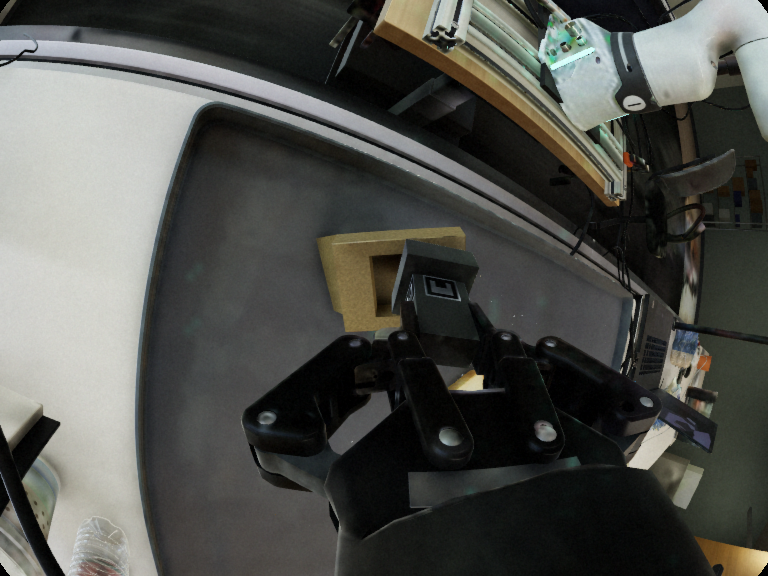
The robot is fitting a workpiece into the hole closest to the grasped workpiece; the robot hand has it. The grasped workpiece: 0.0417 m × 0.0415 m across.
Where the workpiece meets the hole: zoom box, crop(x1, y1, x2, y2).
crop(340, 170, 530, 360)
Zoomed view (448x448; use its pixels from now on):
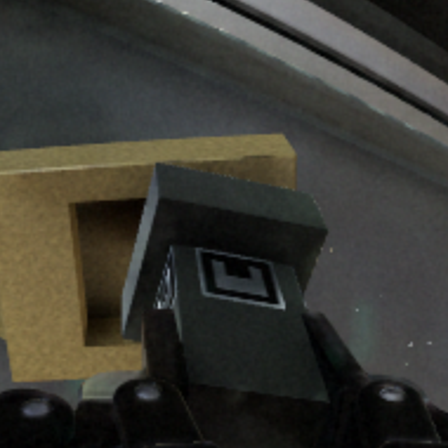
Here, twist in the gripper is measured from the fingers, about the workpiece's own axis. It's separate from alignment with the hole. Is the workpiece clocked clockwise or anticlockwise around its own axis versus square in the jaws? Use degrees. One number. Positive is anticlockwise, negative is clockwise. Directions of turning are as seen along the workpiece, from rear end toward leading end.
-10
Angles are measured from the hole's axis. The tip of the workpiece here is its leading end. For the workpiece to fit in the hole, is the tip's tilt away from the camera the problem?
No
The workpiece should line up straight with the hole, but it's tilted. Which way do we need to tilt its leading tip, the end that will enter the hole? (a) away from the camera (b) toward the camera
a
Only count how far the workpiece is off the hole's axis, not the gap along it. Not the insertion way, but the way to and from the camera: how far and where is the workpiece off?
8.8 mm too close to the camera
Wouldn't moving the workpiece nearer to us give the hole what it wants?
No
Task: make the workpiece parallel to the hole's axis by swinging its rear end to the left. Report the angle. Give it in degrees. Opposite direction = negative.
0
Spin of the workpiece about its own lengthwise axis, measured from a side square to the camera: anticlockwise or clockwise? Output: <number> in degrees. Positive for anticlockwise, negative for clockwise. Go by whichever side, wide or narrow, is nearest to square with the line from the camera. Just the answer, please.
-25
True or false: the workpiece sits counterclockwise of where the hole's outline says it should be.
False.
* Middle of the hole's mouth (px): (156, 273)
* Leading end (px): (214, 246)
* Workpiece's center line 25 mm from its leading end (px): (225, 302)
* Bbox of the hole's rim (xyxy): [68, 192, 237, 347]
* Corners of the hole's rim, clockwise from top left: (68, 202), (235, 192), (237, 339), (83, 347)
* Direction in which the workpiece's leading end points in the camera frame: [0.02, -0.56, 0.83]
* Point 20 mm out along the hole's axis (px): (158, 307)
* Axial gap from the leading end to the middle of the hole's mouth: 6.6 mm
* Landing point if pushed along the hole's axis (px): (212, 236)
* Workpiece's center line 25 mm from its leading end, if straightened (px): (224, 288)
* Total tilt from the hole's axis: 8°
